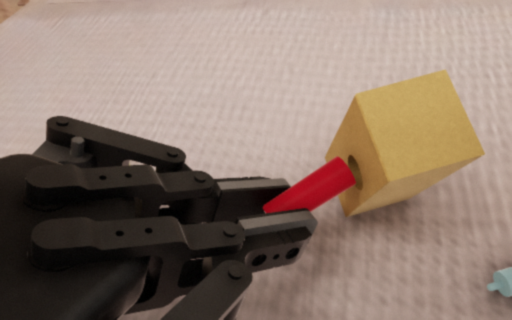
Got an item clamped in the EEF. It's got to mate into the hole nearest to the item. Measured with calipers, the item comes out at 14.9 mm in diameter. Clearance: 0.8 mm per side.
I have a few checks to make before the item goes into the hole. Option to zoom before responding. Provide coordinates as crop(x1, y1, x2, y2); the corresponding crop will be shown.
crop(260, 90, 390, 220)
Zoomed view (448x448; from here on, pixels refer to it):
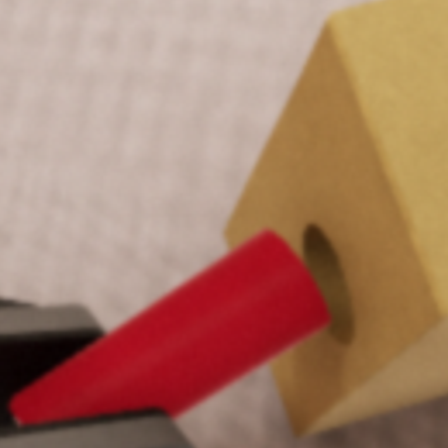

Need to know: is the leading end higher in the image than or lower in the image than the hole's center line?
Higher

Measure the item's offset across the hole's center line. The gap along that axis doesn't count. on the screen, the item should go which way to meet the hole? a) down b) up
a

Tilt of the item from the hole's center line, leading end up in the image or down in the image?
Up

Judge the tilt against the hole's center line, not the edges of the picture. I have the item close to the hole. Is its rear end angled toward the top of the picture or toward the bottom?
Bottom

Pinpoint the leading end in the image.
x=295, y=277

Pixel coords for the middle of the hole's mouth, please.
x=327, y=285

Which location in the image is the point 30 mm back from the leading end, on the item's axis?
x=101, y=401

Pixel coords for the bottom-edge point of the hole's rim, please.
x=346, y=346

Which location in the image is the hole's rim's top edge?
x=309, y=223

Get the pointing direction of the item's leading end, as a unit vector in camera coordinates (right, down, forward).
[0.84, -0.53, 0.08]

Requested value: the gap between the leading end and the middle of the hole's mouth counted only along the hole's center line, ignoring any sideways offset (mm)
4.0 mm

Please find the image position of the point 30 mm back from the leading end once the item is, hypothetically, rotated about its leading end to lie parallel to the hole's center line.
x=73, y=339

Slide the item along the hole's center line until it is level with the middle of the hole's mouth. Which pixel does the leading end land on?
x=324, y=268

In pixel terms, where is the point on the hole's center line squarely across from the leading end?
x=298, y=293
